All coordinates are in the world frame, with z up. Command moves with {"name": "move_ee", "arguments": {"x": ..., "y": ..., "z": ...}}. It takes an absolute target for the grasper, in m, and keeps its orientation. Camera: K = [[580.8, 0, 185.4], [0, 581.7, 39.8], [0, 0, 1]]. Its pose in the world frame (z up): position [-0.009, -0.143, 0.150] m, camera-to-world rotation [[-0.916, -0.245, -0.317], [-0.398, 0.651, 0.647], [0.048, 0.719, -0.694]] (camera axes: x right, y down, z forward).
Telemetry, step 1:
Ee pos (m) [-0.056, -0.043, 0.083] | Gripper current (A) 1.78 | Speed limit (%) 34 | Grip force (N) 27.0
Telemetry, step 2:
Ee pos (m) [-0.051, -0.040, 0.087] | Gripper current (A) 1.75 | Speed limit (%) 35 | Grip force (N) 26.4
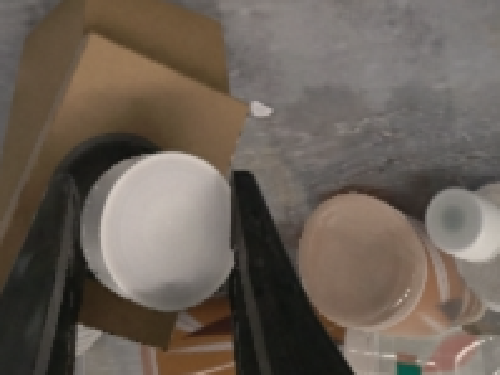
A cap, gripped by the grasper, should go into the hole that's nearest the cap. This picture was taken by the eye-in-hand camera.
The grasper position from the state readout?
[-0.051, -0.040, 0.087]
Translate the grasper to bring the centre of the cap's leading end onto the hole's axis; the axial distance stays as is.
{"name": "move_ee", "arguments": {"x": -0.049, "y": -0.041, "z": 0.086}}
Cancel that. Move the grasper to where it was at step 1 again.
{"name": "move_ee", "arguments": {"x": -0.056, "y": -0.043, "z": 0.083}}
